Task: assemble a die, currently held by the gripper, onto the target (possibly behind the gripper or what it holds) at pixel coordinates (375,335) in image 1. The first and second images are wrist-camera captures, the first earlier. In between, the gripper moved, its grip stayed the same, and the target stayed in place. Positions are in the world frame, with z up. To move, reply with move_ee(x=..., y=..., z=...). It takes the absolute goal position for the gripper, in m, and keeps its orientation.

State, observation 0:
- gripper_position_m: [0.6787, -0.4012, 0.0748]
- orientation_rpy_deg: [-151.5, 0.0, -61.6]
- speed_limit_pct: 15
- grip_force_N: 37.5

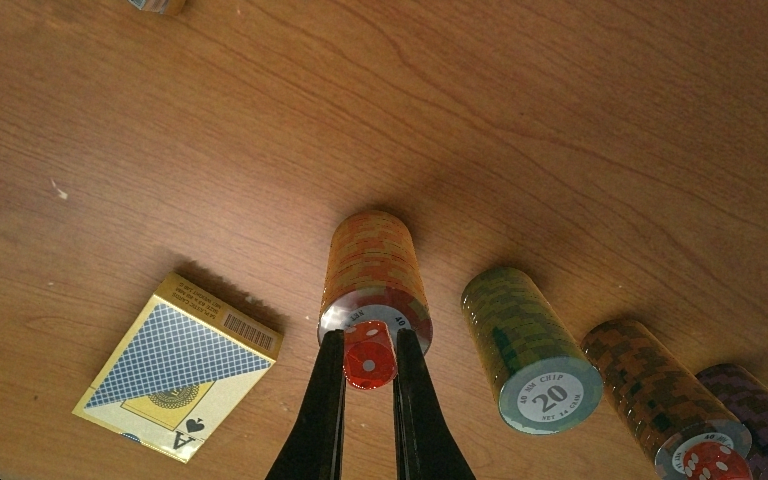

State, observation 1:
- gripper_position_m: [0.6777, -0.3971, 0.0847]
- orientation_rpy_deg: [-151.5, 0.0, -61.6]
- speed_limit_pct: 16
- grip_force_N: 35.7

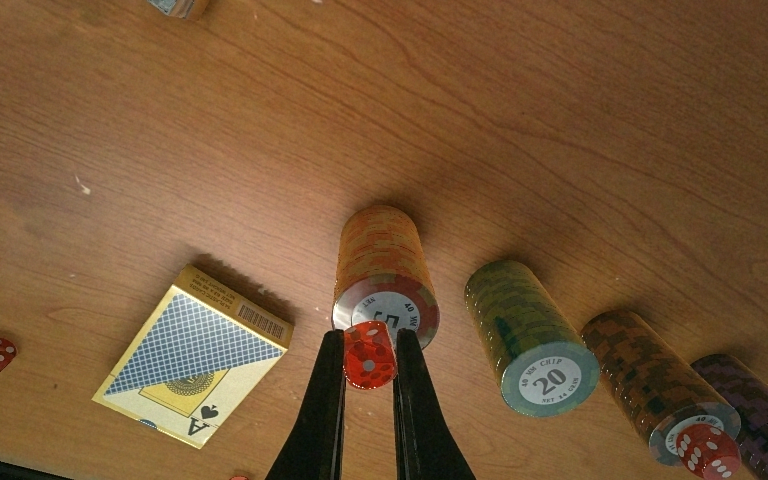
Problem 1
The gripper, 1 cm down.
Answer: move_ee(x=0.6777, y=-0.3971, z=0.0747)
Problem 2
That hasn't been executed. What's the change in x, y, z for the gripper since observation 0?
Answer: [-0.0010, 0.0041, 0.0099]
